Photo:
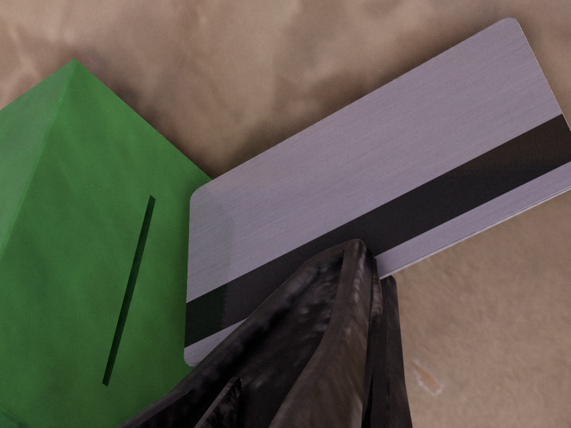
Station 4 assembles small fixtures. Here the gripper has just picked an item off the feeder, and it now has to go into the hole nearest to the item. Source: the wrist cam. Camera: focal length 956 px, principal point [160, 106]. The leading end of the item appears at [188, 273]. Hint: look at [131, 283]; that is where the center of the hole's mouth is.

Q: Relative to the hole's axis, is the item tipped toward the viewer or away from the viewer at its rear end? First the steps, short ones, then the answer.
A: Leading end at [188, 273]
50 mm back along its center line: [383, 171]
If it were straight, that would be at [374, 187]
The difference has a component of 19.3 px away from the viewer
At about 2.14 px/mm, that's 19.3 / 2.14 = 9.0 mm
Its rear end leans asin(9.0 / 50) = 10° that way, so its leading end points toward the viewer
So: Away

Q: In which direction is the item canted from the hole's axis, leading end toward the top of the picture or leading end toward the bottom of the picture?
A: Down

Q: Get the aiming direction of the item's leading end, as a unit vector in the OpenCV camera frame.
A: [-0.78, 0.48, 0.40]

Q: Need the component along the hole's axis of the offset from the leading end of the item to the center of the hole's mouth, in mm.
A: 16.3 mm

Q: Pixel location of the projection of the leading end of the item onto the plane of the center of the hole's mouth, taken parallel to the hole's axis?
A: [137, 296]
